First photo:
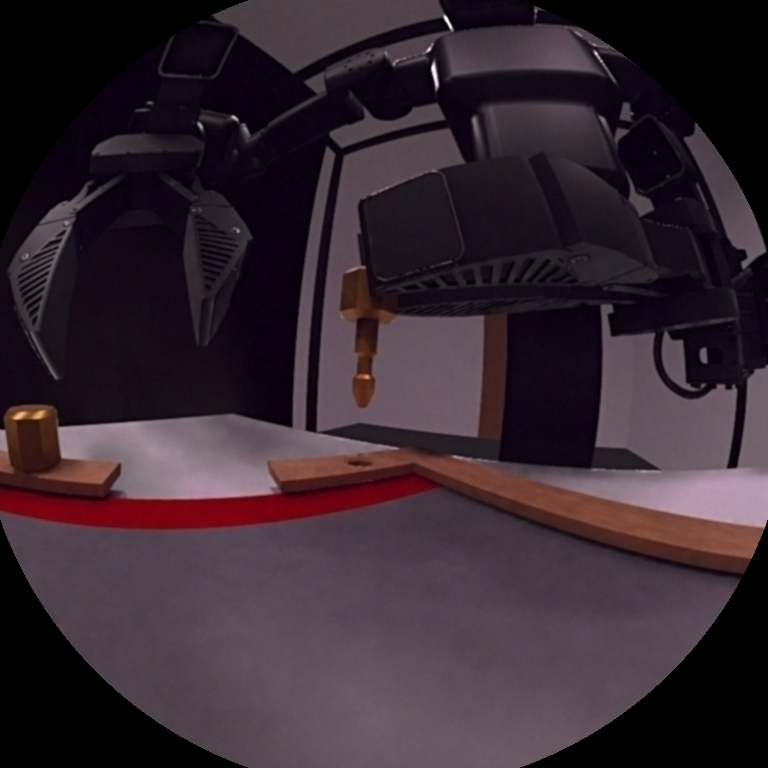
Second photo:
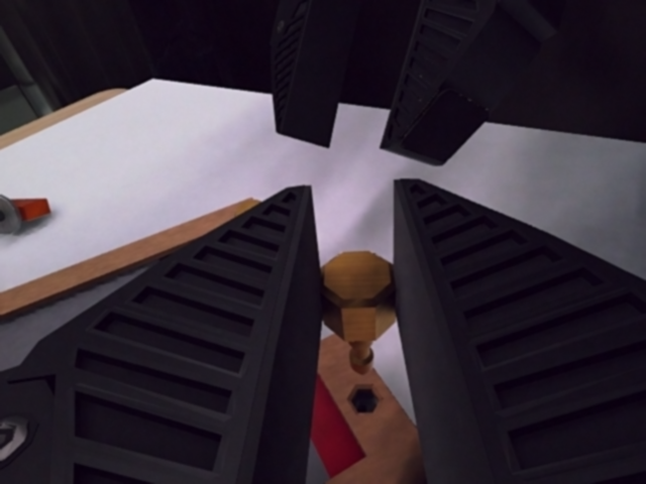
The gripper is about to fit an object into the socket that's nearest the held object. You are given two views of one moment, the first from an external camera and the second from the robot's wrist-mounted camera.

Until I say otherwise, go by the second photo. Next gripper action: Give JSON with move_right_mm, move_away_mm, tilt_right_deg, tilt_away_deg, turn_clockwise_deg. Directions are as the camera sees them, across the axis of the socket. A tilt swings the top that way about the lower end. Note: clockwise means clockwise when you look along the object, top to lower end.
{"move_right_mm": 0.0, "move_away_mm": -0.1, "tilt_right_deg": -1, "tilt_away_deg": 0, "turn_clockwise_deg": 0}
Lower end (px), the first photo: (362, 407)
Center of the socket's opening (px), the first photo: (360, 461)
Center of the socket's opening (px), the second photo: (364, 398)
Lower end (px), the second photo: (362, 370)
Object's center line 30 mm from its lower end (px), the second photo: (358, 295)
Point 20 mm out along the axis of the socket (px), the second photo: (361, 360)
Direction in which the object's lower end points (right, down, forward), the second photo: [0.10, 0.74, 0.67]
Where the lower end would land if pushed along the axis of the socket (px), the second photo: (365, 398)
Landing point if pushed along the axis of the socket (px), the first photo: (359, 461)

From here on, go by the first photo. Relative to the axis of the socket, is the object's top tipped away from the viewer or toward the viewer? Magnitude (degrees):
Away, 1°

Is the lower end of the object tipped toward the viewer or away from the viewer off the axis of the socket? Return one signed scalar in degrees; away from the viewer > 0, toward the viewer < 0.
-1
